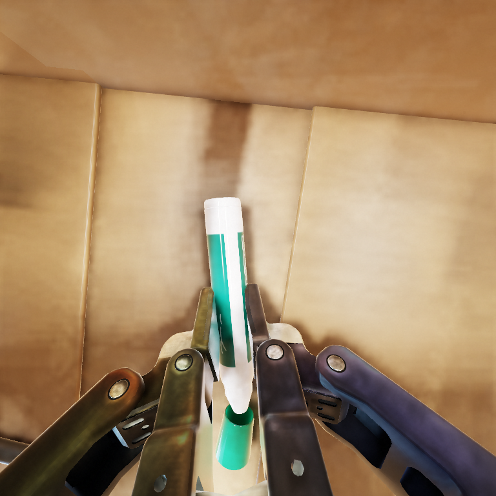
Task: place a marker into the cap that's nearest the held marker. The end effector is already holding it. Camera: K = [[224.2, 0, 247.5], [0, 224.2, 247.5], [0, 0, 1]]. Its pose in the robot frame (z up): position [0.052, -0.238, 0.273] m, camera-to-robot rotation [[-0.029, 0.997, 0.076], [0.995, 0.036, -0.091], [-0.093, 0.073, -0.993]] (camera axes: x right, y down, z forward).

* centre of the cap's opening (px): (239, 413)
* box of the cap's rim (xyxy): [225, 402, 252, 425]
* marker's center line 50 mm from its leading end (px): (232, 316)
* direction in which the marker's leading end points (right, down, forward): [0.08, 0.99, 0.10]
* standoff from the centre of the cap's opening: 4.8 mm
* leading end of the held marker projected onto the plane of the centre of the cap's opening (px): (238, 415)
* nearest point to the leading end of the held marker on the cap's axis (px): (240, 405)
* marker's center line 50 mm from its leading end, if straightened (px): (255, 317)
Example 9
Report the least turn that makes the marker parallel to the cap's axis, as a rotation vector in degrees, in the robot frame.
[0, -2, -14]
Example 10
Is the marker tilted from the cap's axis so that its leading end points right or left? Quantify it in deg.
right, 14 degrees
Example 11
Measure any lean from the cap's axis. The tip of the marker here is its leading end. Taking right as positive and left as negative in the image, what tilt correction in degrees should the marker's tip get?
-14°
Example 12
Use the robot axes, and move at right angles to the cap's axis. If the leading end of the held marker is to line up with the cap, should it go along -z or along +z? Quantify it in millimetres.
-z, 1.7 mm
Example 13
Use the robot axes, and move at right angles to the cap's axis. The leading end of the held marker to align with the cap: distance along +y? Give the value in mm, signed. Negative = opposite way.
0.0
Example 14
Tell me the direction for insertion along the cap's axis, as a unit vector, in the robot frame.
[0.99, -0.13, 0.00]
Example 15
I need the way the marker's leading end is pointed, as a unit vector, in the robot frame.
[0.99, 0.10, -0.03]
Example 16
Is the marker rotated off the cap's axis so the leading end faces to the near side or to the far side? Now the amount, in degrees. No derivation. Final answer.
far side, 2 degrees
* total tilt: 14 degrees
